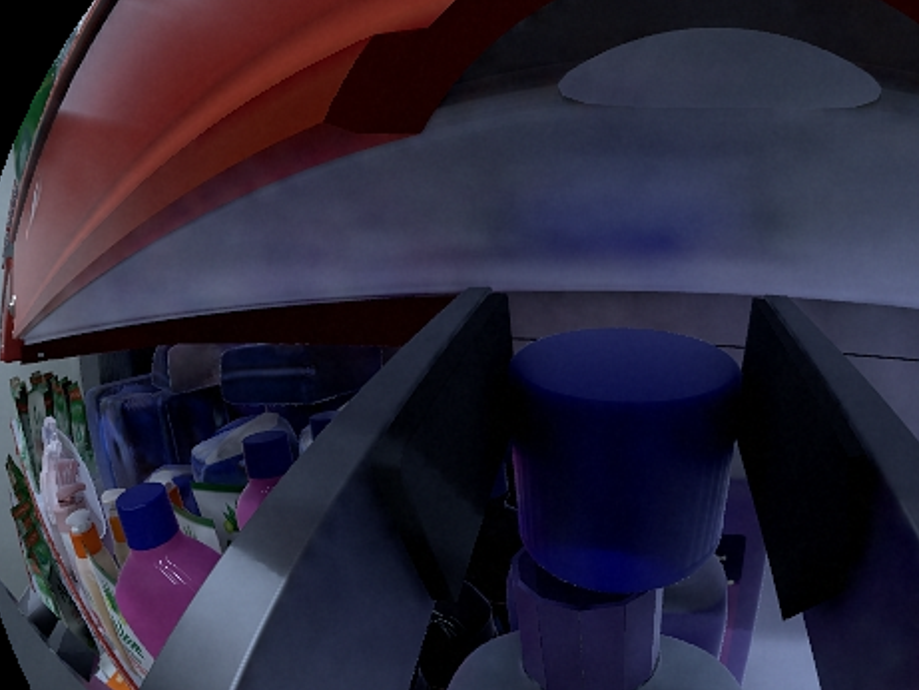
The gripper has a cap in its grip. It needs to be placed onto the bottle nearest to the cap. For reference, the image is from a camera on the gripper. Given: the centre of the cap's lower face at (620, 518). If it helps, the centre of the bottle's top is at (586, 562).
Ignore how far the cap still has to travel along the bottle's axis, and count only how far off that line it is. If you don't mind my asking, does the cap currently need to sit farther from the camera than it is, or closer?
farther
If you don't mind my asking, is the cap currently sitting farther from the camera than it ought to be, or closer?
closer
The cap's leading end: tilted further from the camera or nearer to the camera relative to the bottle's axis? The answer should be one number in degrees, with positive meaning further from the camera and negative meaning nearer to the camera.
11
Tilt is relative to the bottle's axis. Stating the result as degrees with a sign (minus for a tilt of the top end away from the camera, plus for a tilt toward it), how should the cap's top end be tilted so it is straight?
-11°
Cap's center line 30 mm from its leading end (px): (624, 373)
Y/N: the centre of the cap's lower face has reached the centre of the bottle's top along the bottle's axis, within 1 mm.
No
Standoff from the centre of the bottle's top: 13.4 mm
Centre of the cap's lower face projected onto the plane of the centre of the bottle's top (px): (619, 575)
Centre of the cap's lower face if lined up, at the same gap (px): (584, 508)
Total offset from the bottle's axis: 8.5 mm
